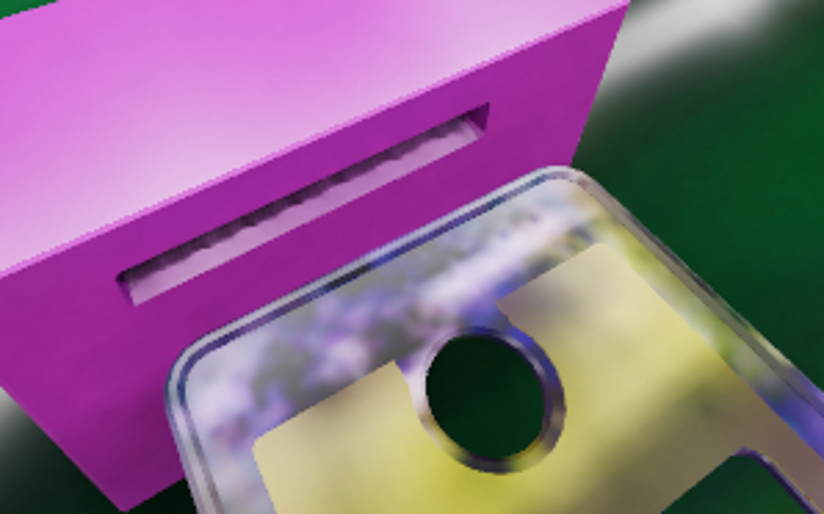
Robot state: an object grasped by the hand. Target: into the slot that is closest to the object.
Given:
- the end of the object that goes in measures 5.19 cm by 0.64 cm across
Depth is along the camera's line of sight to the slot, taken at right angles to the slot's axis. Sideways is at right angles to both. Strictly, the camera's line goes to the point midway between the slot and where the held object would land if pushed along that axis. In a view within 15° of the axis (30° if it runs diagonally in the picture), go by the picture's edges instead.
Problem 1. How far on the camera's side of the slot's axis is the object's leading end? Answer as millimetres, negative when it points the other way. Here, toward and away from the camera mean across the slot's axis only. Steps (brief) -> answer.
Leading end at (384, 257), slot at (324, 196)
Gap along the axis ≈ 13.5 mm
Pushed straight in, it lands at (325, 172)
Its miss has a component of 18.8 px nearer to the camera
Scale that way ≈ 4.31 px/mm
Offset = 18.8 / 4.31 = 4.4 mm
Final answer: 4.4

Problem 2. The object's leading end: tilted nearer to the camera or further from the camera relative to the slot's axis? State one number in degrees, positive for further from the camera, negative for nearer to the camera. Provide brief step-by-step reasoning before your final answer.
If it were straight, the object would be seen about 65° from end-on
It's seen about 65° from end-on
Its rear end leans 65 - 65 = 0°
Final answer: 0

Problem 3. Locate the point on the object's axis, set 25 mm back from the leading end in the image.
(542, 488)

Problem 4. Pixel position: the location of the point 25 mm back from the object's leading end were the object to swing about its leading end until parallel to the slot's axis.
(545, 486)
